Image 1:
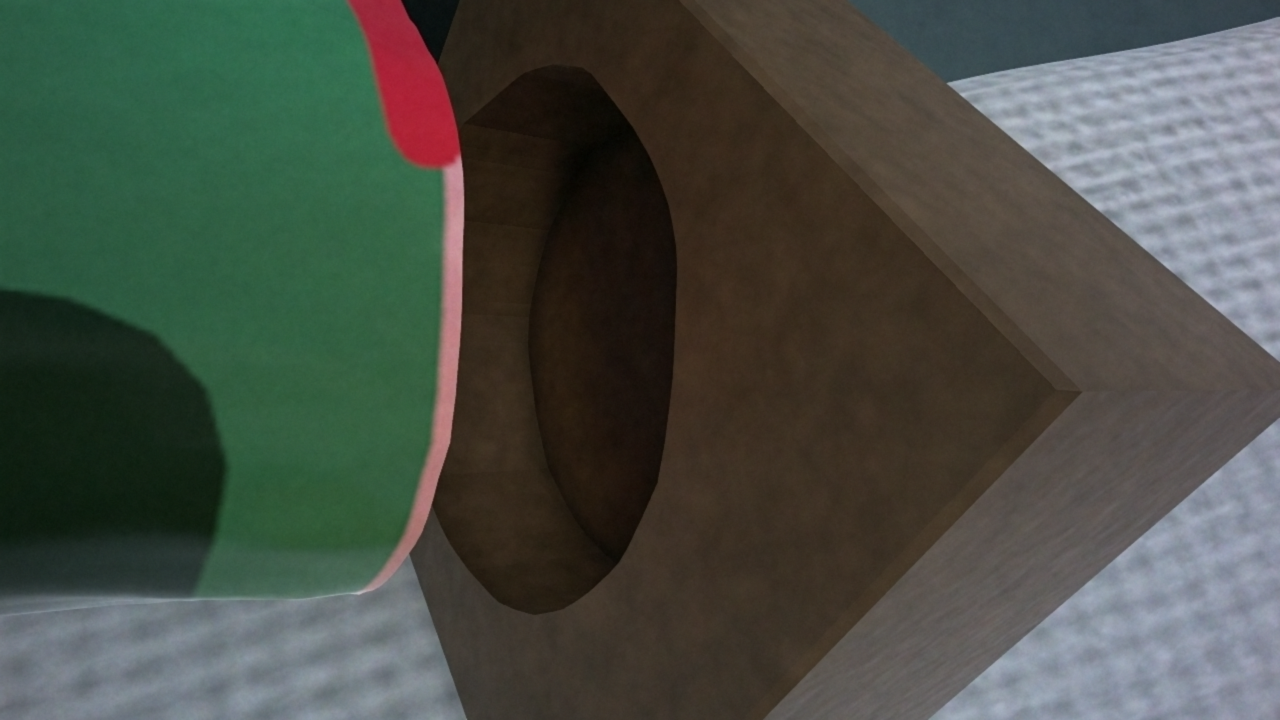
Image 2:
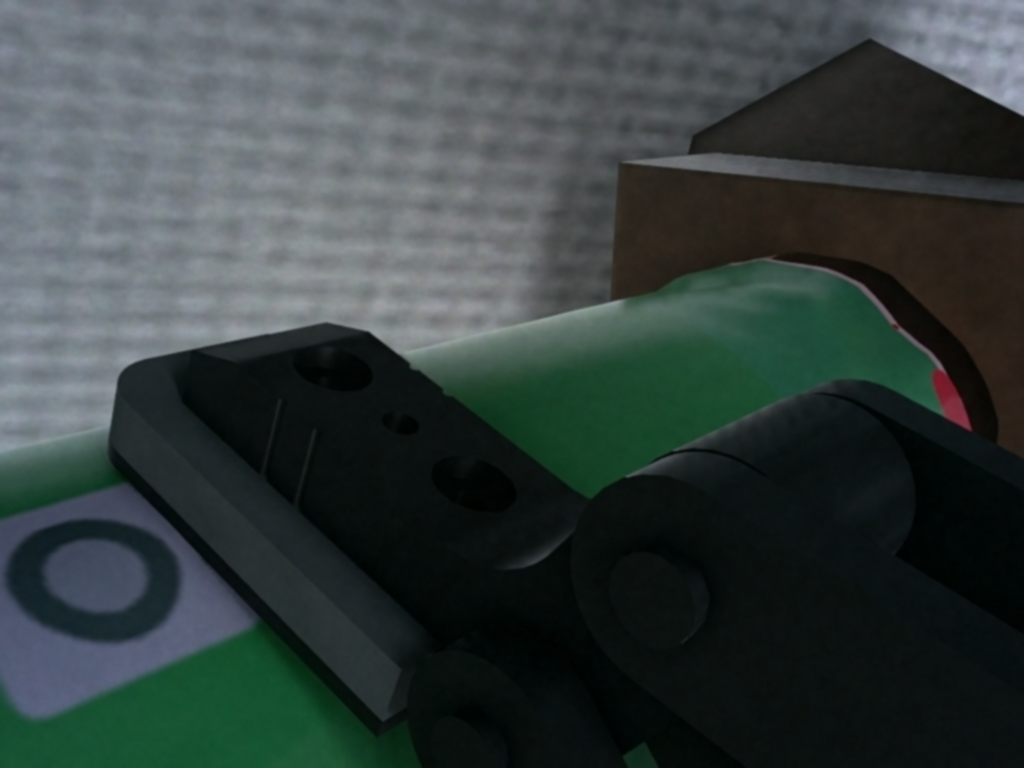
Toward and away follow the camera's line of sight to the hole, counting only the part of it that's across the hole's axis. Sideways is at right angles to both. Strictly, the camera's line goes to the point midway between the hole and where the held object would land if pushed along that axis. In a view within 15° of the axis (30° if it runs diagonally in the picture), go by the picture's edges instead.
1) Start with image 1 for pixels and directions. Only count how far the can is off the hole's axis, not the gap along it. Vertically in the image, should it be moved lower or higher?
Lower
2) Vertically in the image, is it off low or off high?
High
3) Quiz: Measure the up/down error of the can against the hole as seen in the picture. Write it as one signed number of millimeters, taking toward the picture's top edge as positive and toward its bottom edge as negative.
+4.9 mm
